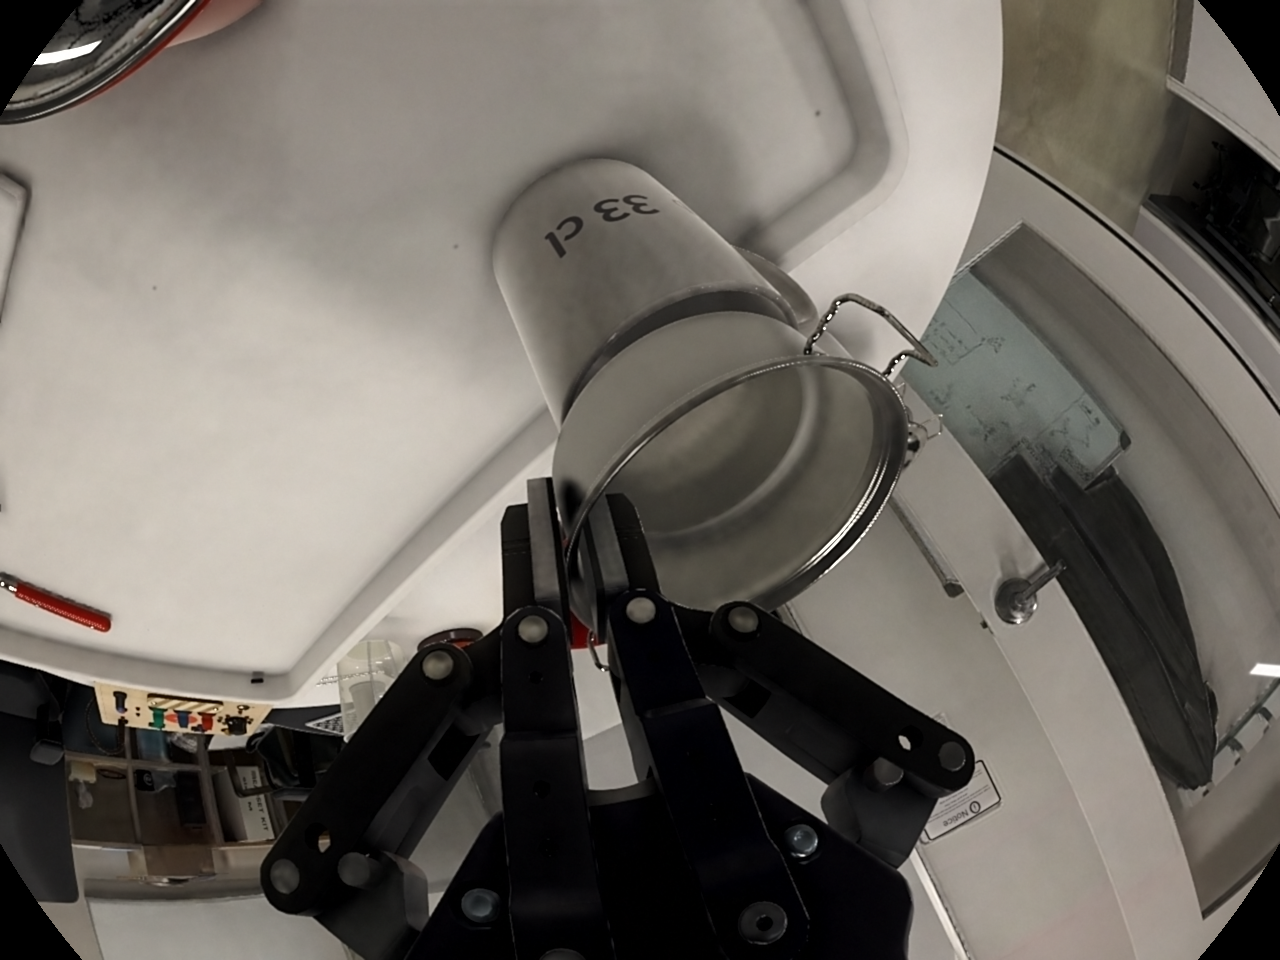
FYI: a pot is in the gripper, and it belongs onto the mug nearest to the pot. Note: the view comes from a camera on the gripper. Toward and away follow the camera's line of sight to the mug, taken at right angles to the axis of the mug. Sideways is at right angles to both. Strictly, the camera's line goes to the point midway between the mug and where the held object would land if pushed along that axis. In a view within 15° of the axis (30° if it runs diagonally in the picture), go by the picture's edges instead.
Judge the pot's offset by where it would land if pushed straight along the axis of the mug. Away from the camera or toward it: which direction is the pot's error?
Away from the camera.

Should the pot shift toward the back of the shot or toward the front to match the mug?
Toward the front

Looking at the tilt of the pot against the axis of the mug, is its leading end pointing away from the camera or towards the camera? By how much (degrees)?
12° away

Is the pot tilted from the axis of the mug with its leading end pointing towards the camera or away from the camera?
away
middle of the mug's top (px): x=690, y=396
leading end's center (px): x=694, y=442
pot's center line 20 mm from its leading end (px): x=725, y=486
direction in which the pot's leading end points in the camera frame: [-0.35, -0.65, 0.68]
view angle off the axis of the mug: 54°
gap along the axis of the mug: 11 mm
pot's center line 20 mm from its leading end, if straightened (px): x=725, y=494
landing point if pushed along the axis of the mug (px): x=678, y=415
